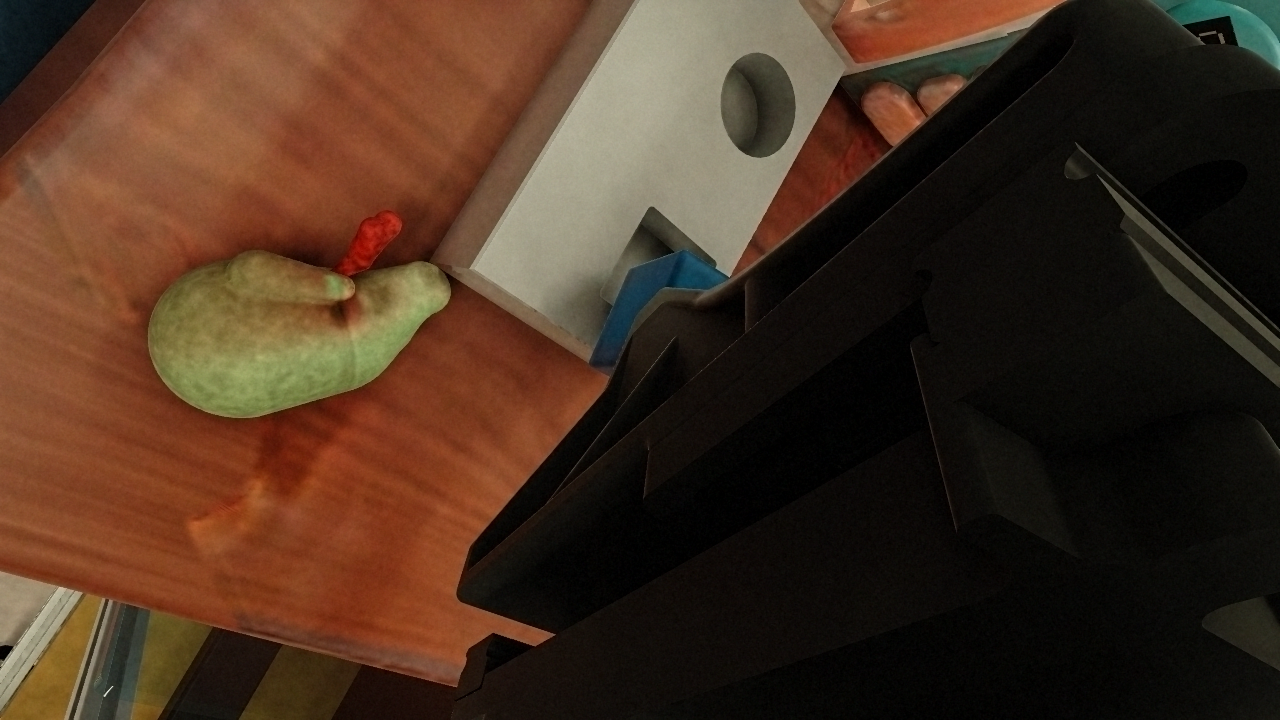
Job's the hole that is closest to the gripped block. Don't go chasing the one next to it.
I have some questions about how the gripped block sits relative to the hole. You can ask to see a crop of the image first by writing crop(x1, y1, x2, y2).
crop(420, 130, 900, 610)
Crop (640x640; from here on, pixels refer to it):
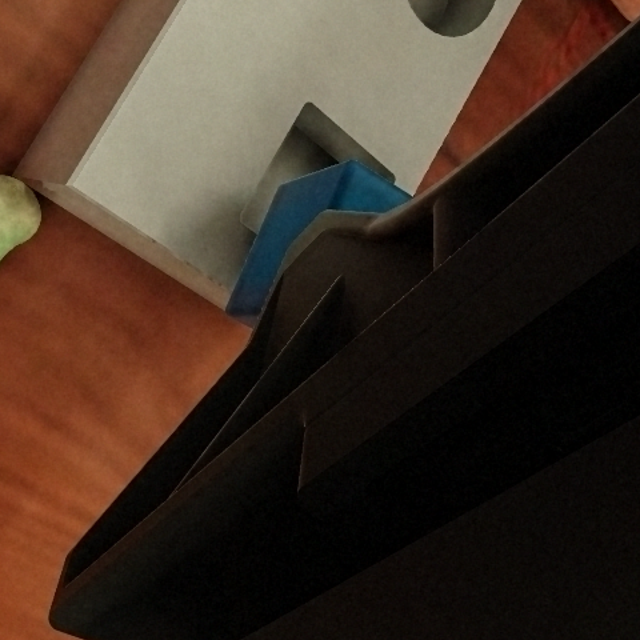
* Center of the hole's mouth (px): [321, 197]
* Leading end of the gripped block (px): [309, 279]
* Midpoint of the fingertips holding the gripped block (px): [382, 269]
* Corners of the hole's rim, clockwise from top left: [307, 98], [397, 177], [334, 290], [236, 219]
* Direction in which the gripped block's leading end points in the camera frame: [-0.45, 0.03, 0.89]
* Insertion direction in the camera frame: [-0.53, -0.17, 0.83]
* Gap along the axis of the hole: 12.9 mm
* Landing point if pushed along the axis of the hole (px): [278, 271]
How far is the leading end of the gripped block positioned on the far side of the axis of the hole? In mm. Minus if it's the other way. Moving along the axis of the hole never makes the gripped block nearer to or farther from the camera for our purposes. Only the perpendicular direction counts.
-7.6
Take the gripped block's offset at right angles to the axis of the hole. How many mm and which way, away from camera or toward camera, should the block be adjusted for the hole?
7.6 mm away from the camera.
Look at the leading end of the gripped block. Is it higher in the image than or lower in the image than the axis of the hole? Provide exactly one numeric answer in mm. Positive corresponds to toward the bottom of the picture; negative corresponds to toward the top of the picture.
18.4
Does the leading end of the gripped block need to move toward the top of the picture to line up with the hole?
Yes
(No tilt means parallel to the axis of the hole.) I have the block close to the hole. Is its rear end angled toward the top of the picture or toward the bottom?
Top
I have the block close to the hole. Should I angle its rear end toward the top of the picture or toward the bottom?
Bottom
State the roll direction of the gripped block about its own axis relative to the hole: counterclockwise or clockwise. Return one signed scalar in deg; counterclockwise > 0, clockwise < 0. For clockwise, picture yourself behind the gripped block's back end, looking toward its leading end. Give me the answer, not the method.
4
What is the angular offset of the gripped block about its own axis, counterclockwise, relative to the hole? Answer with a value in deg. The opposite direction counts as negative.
4
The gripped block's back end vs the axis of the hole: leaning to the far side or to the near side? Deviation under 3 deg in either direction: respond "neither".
Near side
